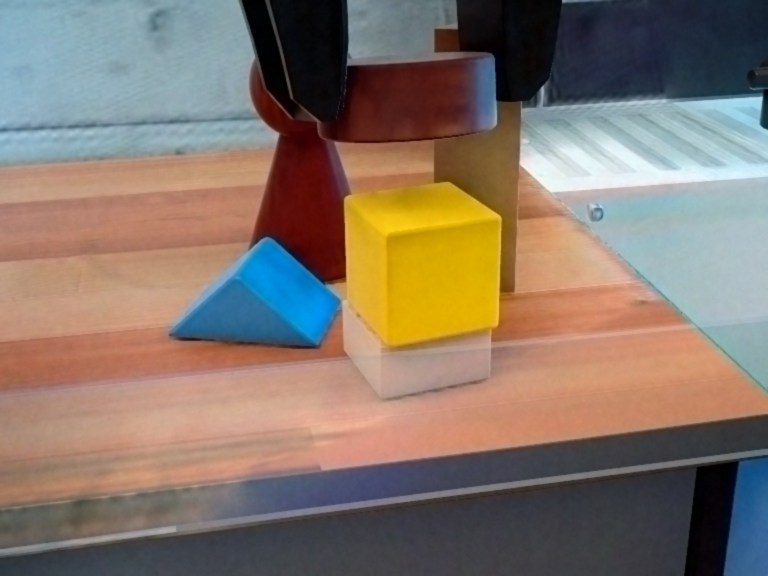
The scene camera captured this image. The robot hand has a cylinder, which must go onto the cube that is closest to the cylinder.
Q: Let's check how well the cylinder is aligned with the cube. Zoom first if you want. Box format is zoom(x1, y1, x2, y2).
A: zoom(270, 0, 550, 280)
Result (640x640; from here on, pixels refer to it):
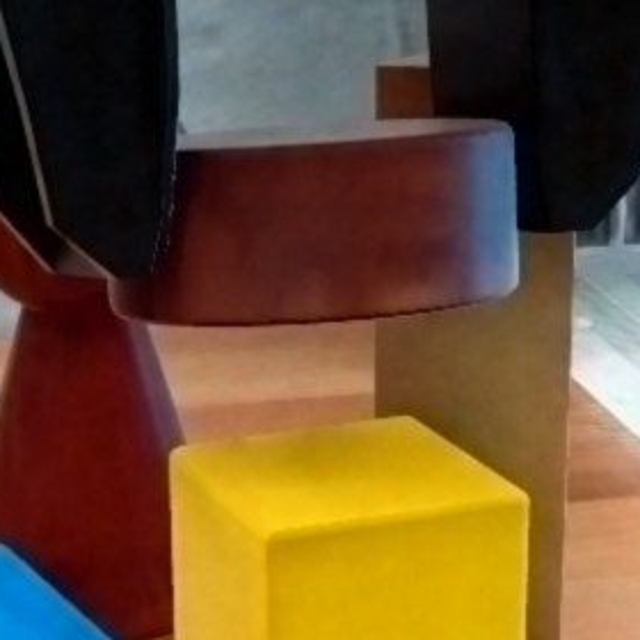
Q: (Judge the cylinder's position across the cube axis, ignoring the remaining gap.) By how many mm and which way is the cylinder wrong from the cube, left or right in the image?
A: 2.9 mm left
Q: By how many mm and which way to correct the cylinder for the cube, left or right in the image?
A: 2.9 mm right
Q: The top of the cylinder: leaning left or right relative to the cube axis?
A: Left
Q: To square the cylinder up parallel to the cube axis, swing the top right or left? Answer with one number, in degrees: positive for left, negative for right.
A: -3
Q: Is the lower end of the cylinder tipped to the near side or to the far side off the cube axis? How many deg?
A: Near side, 9°
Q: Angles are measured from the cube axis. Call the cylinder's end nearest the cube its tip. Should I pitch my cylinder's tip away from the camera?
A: Yes.
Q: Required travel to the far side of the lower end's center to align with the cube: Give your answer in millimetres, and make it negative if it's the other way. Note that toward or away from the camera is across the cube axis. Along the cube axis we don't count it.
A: -3.7
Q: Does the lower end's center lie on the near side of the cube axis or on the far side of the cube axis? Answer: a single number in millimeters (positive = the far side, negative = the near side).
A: 3.7
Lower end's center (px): (314, 301)
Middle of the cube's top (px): (344, 467)
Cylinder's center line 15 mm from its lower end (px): (305, 149)
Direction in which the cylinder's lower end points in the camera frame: [0.06, 0.97, 0.25]
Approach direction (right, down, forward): [0.01, 0.92, 0.40]
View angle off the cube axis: 71°
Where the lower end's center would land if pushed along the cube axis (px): (315, 455)
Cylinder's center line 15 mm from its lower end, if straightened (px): (313, 151)
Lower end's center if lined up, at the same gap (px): (343, 311)
